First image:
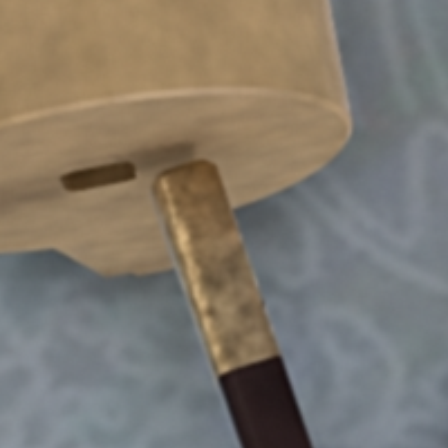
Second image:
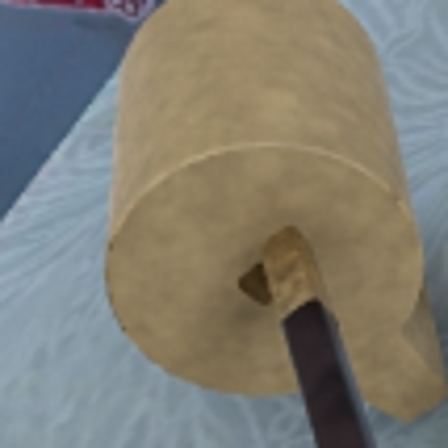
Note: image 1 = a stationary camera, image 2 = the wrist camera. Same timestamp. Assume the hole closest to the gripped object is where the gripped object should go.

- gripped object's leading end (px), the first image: (180, 172)
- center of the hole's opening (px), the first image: (99, 176)
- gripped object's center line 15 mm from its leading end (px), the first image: (227, 308)
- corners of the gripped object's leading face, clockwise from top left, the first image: (147, 172), (213, 151), (213, 172), (147, 193)
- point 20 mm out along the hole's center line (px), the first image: (132, 365)
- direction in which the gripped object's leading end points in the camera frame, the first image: [-0.31, -0.92, 0.24]
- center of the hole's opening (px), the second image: (265, 283)
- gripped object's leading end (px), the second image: (285, 246)
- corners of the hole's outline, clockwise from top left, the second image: (232, 283), (266, 256), (298, 282), (265, 308)
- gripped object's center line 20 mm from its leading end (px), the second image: (307, 316)
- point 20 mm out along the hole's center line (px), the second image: (271, 364)
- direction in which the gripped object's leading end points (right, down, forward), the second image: [-0.17, -0.64, 0.75]
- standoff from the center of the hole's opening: 2.5 mm
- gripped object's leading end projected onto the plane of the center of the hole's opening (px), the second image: (284, 236)
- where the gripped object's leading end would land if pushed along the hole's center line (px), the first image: (176, 148)

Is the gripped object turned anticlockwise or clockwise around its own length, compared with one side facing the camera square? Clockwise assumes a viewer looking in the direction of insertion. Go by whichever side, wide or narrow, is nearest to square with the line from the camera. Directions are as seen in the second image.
anticlockwise

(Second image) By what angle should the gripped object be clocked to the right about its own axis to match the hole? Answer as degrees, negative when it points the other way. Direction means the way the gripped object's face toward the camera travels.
-8

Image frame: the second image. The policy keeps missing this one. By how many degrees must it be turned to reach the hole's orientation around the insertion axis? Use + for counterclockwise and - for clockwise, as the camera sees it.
8°

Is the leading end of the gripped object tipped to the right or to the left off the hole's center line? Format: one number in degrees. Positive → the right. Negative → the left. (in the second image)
-6

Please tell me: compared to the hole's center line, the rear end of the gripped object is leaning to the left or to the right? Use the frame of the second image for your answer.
right

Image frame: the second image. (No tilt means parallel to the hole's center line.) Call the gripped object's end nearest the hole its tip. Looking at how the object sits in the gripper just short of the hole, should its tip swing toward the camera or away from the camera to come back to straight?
Its tip should swing 6° toward the camera.

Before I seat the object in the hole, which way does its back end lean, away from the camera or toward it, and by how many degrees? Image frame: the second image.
Toward the camera, by 6 degrees.

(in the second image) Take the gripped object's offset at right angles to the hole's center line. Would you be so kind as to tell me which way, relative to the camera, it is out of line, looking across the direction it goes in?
Toward the camera

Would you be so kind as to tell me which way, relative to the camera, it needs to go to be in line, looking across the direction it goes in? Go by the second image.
Away from the camera
